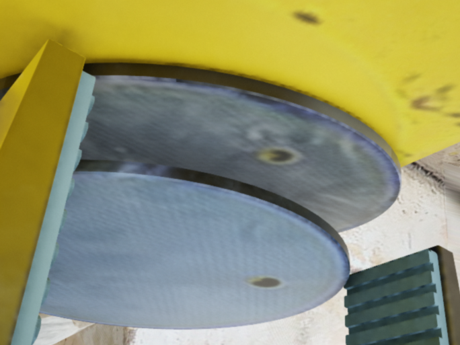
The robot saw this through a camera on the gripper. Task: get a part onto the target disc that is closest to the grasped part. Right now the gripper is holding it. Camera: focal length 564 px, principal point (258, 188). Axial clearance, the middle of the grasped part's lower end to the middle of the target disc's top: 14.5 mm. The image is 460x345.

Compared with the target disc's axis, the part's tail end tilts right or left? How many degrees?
1° right
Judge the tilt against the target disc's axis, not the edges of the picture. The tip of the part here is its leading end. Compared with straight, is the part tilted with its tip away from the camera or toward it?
It's tilted with its tip away from the camera.
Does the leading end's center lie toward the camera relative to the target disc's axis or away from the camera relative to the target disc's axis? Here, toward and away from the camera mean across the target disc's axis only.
away
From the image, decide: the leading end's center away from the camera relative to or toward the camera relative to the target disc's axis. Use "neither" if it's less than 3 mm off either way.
away
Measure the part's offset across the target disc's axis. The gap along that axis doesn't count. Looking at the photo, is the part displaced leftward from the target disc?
Yes
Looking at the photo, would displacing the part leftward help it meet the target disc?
No
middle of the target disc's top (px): (183, 189)
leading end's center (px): (144, 266)
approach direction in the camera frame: [0.06, -0.94, 0.34]
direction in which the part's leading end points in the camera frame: [0.02, -0.88, 0.48]
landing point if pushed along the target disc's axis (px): (152, 202)
